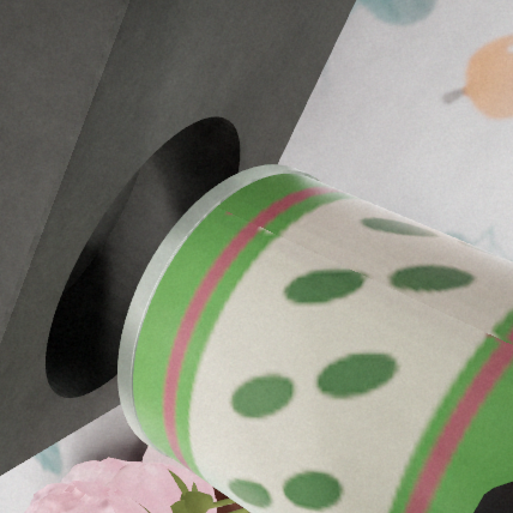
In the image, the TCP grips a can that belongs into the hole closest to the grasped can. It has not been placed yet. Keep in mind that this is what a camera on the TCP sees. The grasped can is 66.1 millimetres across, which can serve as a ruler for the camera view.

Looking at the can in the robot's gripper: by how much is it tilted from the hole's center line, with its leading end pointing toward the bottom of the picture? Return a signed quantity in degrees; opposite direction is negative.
3
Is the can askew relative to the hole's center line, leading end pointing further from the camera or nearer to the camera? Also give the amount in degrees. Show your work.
If it were straight, the can would be seen about 76° from end-on
It's seen about 56° from end-on
Its tail end leans 76 - 56 = 20° nearer to the camera, so its leading end points further from the camera
Final answer: further, 20°
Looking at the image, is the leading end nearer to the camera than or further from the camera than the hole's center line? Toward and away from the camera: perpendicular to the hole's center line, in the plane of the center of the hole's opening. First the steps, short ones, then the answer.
Leading end at (235, 315), hole at (150, 263)
Gap along the axis ≈ 23.0 mm
Pushed straight in, it lands at (148, 260)
Its miss has a component of 2.7 px nearer to the camera
Scale that way ≈ 1.56 px/mm
Offset = 2.7 / 1.56 = 1.7 mm
Final answer: nearer
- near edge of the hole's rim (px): (95, 228)
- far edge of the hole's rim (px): (189, 287)
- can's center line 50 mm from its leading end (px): (431, 422)
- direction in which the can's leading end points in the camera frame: [-0.74, -0.42, 0.52]
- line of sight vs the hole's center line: 70°
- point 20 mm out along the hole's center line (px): (225, 310)
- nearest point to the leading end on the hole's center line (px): (236, 317)
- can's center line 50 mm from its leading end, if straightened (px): (438, 442)
